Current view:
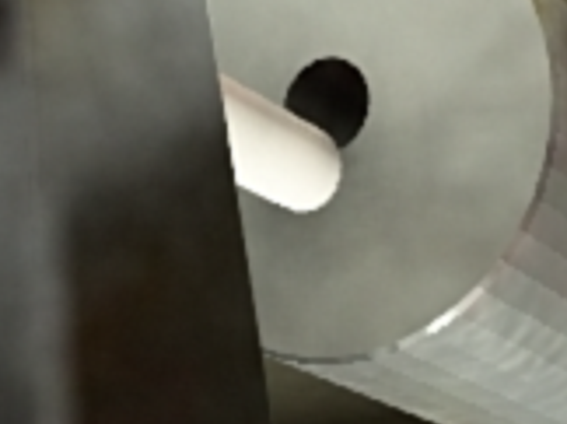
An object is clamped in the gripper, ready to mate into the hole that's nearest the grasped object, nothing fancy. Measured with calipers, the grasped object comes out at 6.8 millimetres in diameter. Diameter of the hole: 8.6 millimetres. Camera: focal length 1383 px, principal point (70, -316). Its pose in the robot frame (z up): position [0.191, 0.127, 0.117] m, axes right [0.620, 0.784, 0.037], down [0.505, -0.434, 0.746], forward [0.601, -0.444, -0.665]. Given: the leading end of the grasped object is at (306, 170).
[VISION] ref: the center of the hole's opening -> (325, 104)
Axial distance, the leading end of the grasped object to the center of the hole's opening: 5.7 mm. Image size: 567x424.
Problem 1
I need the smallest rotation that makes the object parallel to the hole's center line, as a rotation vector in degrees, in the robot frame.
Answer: [0, -2, 0]

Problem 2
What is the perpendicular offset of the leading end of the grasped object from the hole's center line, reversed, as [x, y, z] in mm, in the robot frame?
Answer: [0.0, -0.1, -7.6]

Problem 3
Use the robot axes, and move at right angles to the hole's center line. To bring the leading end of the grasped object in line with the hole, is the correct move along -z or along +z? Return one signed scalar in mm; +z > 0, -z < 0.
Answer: -7.6

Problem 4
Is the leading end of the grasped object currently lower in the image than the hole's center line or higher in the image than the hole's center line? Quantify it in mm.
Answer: 5.5 mm lower

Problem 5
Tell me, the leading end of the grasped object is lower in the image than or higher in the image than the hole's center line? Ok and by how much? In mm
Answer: 5.5 mm lower

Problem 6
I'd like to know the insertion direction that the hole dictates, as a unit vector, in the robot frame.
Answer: [1.00, 0.00, 0.00]

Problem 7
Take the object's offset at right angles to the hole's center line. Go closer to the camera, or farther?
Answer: Farther.

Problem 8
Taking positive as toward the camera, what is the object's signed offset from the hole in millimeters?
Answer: +5.3 mm
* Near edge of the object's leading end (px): (338, 189)
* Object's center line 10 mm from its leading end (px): (242, 136)
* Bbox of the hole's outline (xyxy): [283, 57, 369, 154]
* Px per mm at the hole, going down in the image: 11.4
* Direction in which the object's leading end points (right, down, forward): [0.61, 0.48, 0.63]
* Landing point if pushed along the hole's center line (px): (341, 189)
